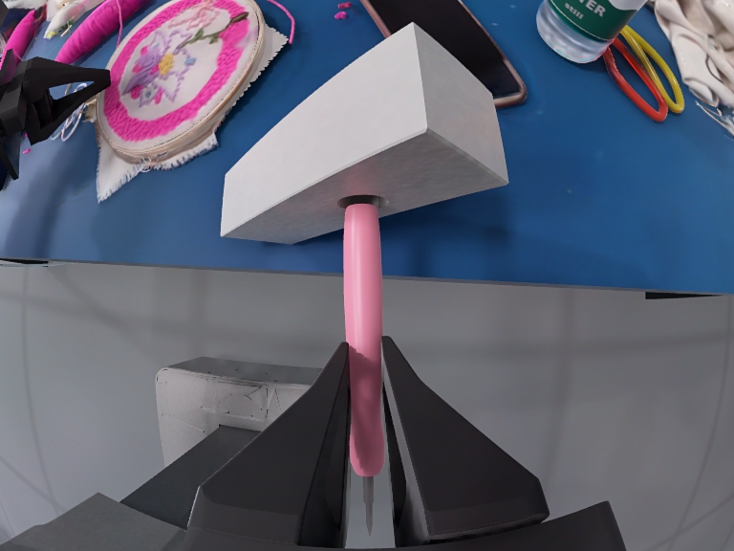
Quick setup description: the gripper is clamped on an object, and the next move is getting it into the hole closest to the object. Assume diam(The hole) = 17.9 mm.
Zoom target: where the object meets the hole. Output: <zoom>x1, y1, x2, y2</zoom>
<zoom>270, 190, 440, 360</zoom>
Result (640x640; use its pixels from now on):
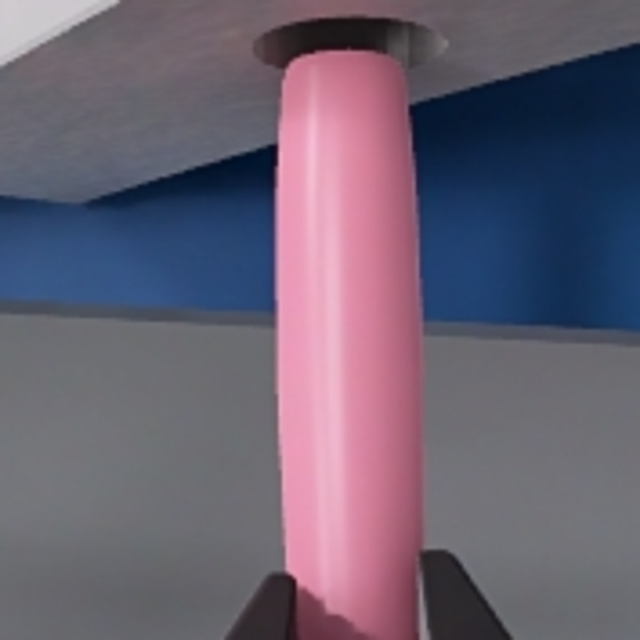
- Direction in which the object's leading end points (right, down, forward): [-0.02, -1.00, 0.07]
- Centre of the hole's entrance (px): (349, 48)
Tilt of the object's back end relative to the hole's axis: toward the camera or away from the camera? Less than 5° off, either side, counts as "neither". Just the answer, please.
neither
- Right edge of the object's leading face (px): (405, 64)
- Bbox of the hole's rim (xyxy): [250, 16, 446, 75]
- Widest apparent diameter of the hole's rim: 196 px
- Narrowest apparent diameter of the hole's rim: 60 px
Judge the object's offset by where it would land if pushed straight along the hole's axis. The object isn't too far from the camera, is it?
Yes, it is.
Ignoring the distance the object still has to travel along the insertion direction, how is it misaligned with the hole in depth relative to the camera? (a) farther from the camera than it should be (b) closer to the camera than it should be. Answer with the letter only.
a
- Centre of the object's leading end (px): (343, 66)
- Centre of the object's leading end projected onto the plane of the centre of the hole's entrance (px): (343, 62)
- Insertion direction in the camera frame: [-0.02, -1.00, 0.09]
